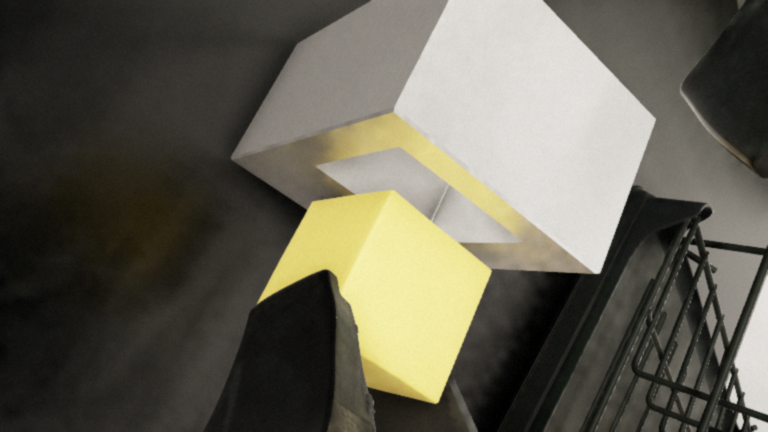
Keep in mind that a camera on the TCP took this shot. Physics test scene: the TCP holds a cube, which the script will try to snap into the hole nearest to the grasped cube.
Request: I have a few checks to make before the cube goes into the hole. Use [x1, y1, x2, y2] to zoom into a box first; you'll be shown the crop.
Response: [200, 32, 600, 432]
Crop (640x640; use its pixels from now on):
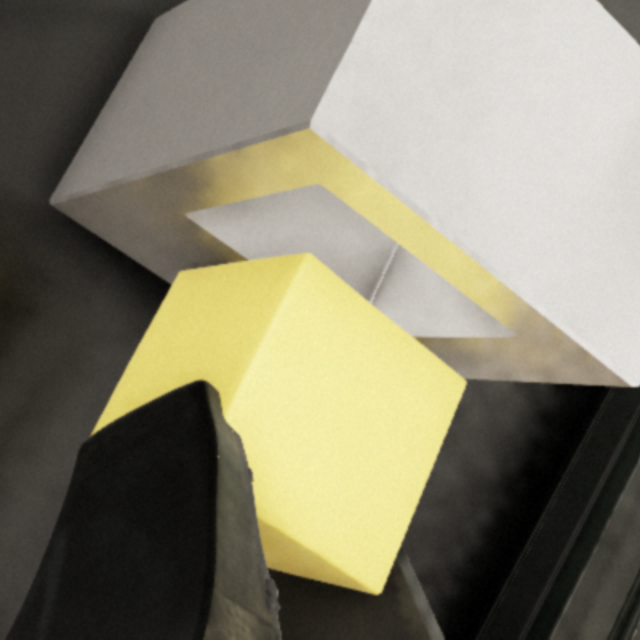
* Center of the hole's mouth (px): [342, 272]
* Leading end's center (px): [320, 322]
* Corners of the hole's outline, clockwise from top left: [181, 213], [320, 183], [520, 337], [358, 337]
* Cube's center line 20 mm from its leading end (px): [264, 438]
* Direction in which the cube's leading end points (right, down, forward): [0.41, -0.84, 0.36]
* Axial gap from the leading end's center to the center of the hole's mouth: 4.1 mm
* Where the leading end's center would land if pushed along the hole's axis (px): [331, 299]
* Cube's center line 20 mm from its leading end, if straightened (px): [264, 440]
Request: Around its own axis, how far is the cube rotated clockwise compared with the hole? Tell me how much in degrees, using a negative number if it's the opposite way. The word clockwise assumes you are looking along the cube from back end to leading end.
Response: 3
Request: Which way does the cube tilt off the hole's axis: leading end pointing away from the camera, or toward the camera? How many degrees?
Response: Away, 4°
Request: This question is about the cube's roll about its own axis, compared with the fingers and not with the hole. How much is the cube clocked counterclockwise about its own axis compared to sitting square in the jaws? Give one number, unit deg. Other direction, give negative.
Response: 10
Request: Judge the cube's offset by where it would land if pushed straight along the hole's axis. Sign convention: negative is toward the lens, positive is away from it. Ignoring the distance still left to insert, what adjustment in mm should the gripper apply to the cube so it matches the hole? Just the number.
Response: -13.5
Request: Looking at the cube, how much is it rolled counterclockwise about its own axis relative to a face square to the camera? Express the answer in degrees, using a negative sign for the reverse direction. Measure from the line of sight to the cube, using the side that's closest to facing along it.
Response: -33
